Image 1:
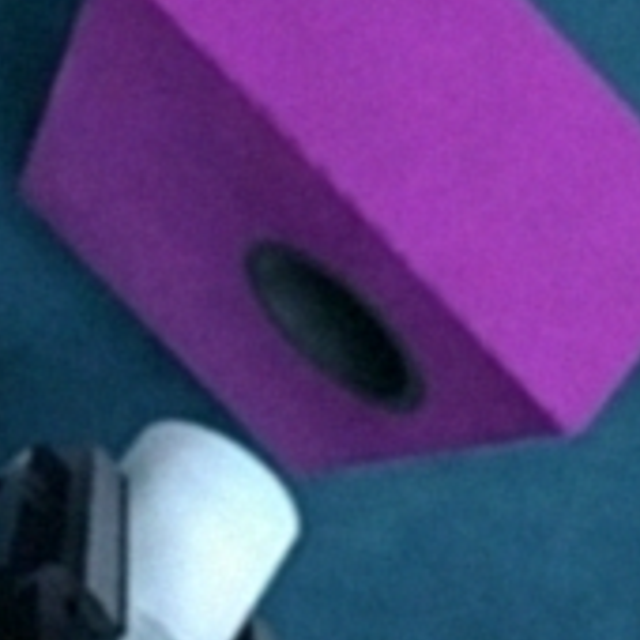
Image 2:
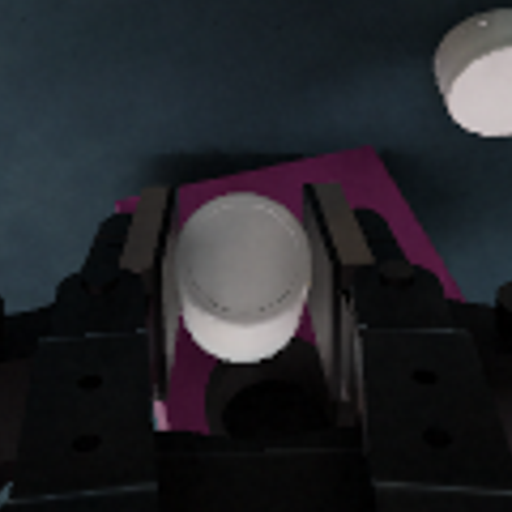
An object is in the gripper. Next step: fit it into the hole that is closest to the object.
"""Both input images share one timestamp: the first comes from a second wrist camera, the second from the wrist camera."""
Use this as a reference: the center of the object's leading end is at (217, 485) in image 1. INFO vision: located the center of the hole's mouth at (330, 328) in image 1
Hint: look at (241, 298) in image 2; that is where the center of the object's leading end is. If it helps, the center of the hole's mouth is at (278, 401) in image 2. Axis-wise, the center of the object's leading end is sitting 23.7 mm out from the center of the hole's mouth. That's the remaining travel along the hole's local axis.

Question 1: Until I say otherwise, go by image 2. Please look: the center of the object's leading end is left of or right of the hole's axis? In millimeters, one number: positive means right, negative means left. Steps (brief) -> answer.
Leading end at (241, 298), hole at (278, 401)
Gap along the axis ≈ 23.7 mm
Pushed straight in, it lands at (240, 359)
Its miss has a component of 40.3 px left
Scale that way ≈ 4.57 px/mm
Offset = 40.3 / 4.57 = 8.8 mm
So: -8.8
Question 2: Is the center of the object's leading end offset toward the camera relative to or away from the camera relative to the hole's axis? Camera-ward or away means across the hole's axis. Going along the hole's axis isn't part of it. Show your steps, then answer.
Image 2: leading end at (241, 298), hole at (278, 401)
Image 1: leading end at (217, 485), hole at (330, 328)
Let g be the gap along the axis, d the offset away from image 2's camera, and s the offset to the right in image 2
s ≈ -8.8 mm
In image 2 it looks 18.3 mm out along the axis: 0.46 g + 0.89 d + 0.05 s = 18.3
In image 1 it looks 26.5 mm out along the axis: 0.93 g + 0.33 d - 0.18 s = 26.5
Solving: g = 23.7 mm, d = 8.8 mm
So: Away
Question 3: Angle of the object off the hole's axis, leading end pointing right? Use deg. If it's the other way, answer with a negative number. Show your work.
Leading end at (241, 298)
20 mm back along its center line: (243, 265)
If it were straight, that would be at (242, 237)
The difference has a component of 2.1 px right
At about 5.34 px/mm, that's 2.1 / 5.34 = 0.4 mm
Its rear end leans asin(0.4 / 20) = 1° that way, so its leading end points left
So: -1
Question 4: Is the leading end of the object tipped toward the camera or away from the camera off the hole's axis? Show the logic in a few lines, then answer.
If it were straight, the object would be seen about 34° from end-on
It's seen about 17° from end-on
Its rear end leans 34 - 17 = 17° toward the camera, so its leading end points away from the camera
So: Away
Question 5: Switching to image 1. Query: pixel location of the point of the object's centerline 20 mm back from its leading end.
(137, 602)
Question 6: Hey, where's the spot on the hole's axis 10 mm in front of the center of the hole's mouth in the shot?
(283, 379)
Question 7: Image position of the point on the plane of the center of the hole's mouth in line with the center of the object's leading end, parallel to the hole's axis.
(326, 367)
